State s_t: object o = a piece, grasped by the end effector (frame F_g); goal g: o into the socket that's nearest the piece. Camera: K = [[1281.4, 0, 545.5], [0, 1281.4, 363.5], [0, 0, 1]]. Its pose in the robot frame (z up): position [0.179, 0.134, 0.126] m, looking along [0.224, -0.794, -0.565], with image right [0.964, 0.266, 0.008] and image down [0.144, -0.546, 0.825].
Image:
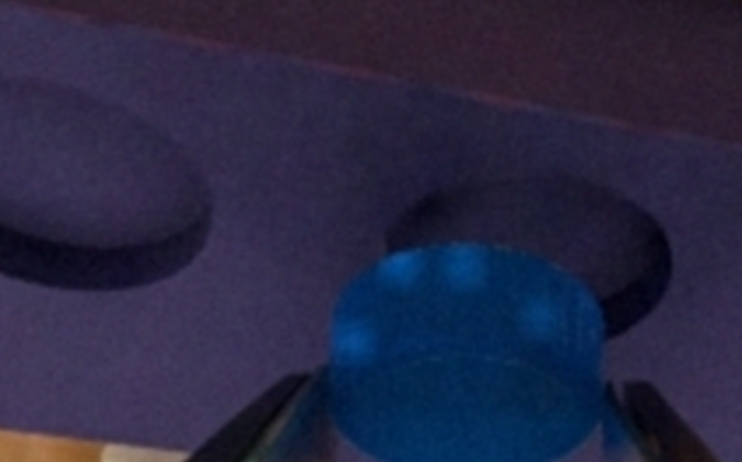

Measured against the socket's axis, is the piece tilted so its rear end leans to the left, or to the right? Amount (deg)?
0°
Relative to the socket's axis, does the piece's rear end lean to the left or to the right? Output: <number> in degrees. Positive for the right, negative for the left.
0
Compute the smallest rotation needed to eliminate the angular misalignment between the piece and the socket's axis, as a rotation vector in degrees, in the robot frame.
[0, -1, 0]
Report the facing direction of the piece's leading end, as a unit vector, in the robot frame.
[-0.01, 0.00, -1.00]
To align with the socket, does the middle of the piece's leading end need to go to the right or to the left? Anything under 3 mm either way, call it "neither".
right
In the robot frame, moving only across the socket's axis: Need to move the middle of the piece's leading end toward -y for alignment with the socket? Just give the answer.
yes
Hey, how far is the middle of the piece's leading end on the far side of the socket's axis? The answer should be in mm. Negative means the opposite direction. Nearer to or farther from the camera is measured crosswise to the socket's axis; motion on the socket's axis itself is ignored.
-7.1
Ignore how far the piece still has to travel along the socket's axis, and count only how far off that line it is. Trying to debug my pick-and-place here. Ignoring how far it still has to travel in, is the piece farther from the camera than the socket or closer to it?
Closer
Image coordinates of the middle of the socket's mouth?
(525, 272)
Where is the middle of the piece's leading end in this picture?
(468, 329)
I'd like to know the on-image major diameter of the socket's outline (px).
293
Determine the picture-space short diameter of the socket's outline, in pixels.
184
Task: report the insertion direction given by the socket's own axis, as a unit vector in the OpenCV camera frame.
[-0.01, -0.83, 0.57]
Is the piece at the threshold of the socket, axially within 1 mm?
no
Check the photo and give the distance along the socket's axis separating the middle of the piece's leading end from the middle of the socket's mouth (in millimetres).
13.9
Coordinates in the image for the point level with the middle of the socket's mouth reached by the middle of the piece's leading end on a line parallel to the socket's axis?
(471, 234)
